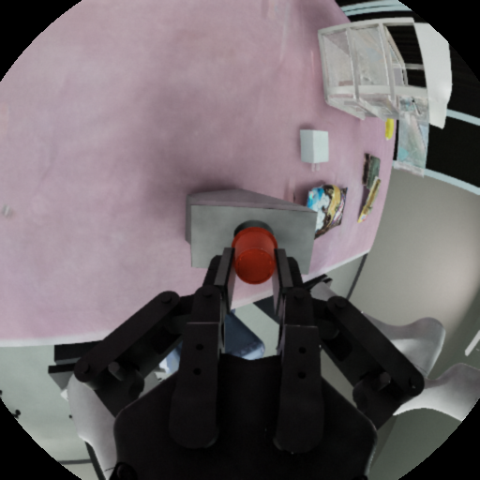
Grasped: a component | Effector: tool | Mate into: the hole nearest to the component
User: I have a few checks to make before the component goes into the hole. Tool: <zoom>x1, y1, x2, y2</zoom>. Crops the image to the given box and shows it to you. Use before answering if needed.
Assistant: <zoom>200, 200, 300, 300</zoom>
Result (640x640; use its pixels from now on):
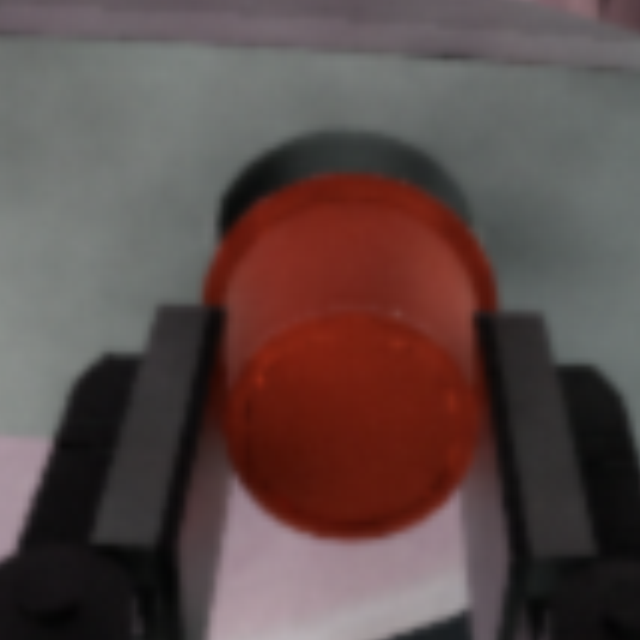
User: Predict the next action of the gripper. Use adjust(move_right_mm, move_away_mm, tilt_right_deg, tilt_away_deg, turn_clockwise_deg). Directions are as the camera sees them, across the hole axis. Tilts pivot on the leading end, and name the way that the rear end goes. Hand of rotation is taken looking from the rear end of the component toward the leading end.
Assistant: adjust(-0.5, -0.3, 0, -1, 0)
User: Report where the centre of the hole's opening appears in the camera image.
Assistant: [344, 268]
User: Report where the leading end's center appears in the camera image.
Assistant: [349, 314]
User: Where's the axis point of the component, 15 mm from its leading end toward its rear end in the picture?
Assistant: [350, 370]
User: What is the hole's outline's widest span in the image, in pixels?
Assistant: 281
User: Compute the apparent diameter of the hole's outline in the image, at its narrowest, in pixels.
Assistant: 268
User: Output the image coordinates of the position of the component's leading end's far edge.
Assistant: [351, 447]
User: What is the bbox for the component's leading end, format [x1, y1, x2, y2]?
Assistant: [202, 171, 496, 447]
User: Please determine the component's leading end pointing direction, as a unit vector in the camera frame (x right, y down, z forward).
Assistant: [0.07, -0.31, 0.95]
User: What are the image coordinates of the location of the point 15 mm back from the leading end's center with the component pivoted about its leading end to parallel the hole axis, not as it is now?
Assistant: [350, 367]
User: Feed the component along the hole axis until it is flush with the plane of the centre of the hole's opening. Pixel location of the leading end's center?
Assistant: [349, 270]
